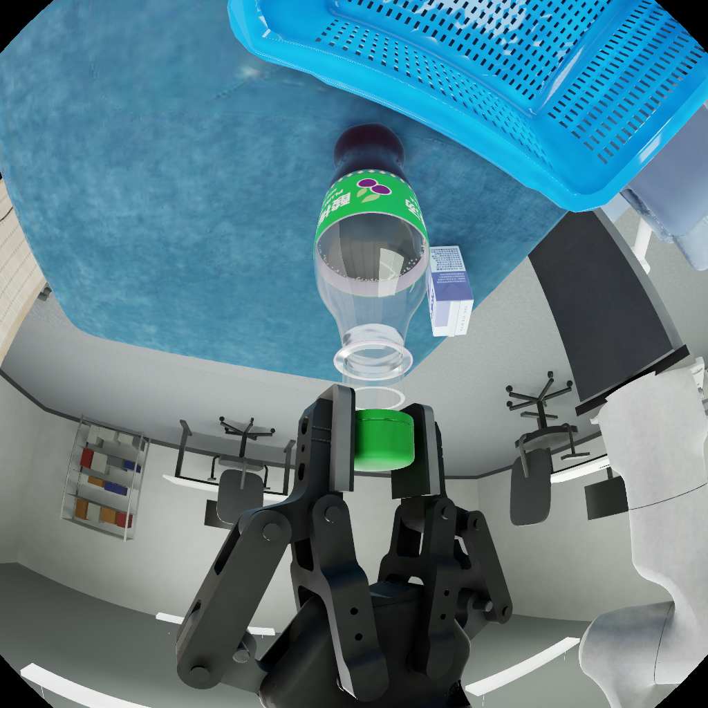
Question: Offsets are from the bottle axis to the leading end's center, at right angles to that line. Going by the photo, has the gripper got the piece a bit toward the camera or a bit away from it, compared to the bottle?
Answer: A bit away from the camera, 2.8 mm.
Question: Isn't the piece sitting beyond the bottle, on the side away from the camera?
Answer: Yes
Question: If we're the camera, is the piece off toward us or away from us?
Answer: away from us
